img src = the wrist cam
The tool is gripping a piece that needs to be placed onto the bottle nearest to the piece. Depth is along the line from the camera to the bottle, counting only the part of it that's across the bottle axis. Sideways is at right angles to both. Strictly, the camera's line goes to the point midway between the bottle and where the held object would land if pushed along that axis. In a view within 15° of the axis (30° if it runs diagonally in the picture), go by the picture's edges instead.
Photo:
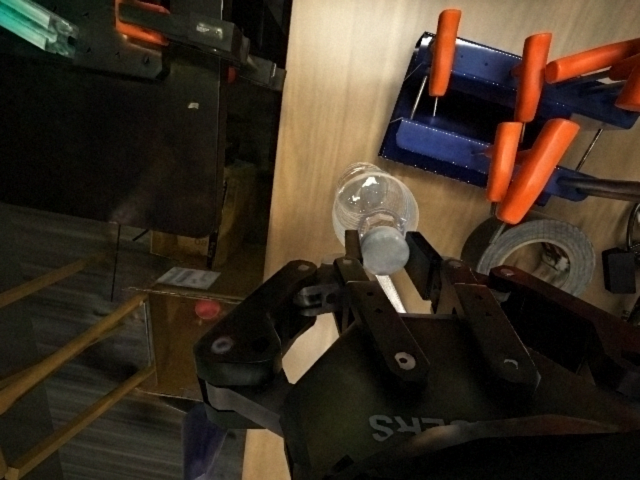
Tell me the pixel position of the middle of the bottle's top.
(382, 234)

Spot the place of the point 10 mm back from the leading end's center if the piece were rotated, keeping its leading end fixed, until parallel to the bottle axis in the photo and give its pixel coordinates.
(383, 253)

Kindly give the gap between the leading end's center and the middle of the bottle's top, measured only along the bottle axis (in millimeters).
12.2

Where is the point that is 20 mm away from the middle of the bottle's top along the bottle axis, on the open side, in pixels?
(387, 245)

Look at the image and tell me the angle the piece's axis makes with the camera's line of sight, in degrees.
33

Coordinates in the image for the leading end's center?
(381, 246)

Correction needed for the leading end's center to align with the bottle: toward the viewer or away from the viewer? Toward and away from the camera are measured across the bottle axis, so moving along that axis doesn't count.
toward

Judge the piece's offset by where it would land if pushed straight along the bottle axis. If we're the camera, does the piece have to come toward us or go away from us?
toward us

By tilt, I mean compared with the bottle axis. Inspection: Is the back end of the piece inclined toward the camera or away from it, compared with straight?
The back end is inclined 11° away from the camera.

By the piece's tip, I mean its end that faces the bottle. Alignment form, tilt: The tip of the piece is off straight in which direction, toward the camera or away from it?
The tip is off straight by 11° toward the camera.

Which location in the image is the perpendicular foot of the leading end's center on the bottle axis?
(385, 240)

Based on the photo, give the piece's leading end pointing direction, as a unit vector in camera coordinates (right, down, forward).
[0.02, -0.50, 0.87]
